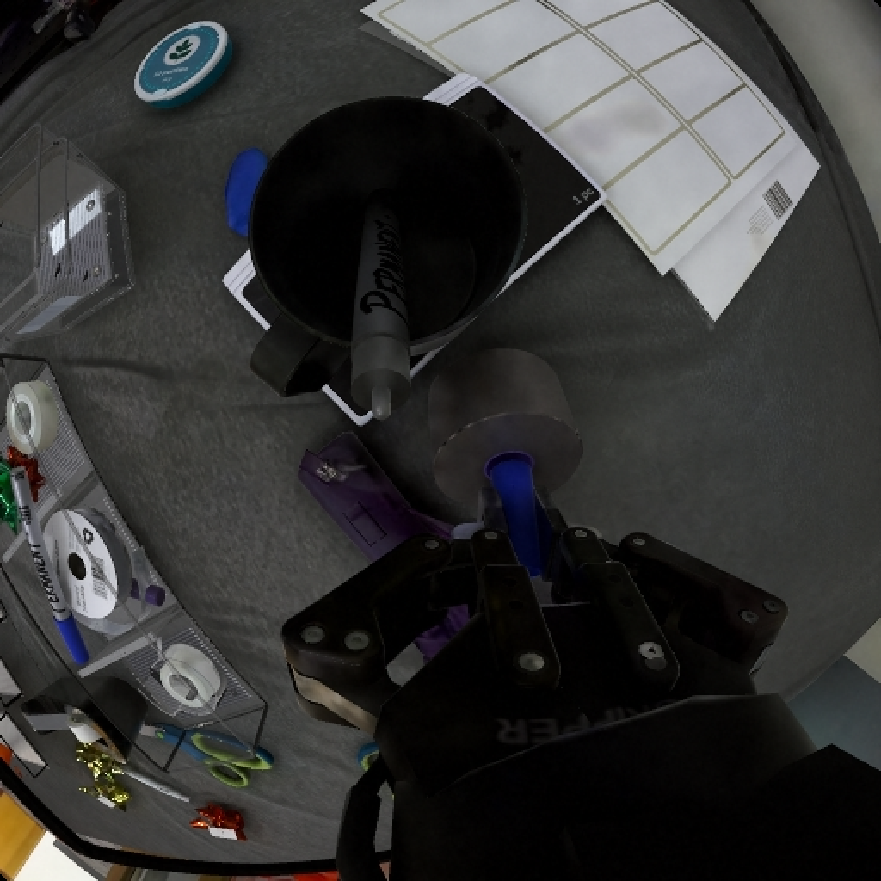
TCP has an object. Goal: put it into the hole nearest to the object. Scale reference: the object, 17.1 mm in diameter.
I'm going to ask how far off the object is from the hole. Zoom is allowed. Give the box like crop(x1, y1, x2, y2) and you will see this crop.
crop(440, 400, 620, 580)
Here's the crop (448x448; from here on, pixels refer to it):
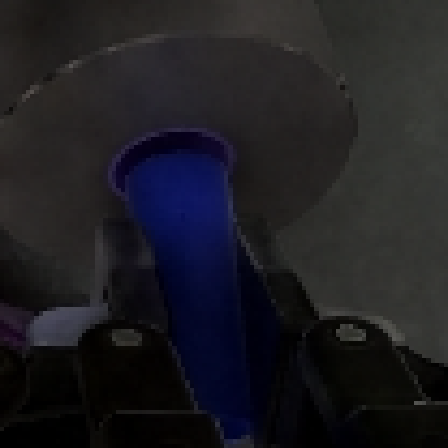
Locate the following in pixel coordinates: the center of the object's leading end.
(176,178)
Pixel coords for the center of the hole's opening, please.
(171,169)
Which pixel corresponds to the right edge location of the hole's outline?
(229,157)
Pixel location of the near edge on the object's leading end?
(170,151)
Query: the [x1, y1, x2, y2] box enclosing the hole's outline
[114, 131, 229, 203]
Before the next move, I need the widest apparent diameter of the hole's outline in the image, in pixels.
116
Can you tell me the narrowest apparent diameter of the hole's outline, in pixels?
69
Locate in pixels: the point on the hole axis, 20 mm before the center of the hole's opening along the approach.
(191,268)
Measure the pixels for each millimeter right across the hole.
5.9
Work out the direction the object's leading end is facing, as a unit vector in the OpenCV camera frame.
[-0.01, -0.80, 0.60]
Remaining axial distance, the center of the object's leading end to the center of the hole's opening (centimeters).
0.2 cm
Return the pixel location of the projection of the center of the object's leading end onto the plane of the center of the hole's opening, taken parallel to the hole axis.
(174,168)
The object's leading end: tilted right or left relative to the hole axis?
right
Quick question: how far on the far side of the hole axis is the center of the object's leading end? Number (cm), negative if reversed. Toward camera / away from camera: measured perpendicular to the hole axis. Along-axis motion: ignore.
0.0
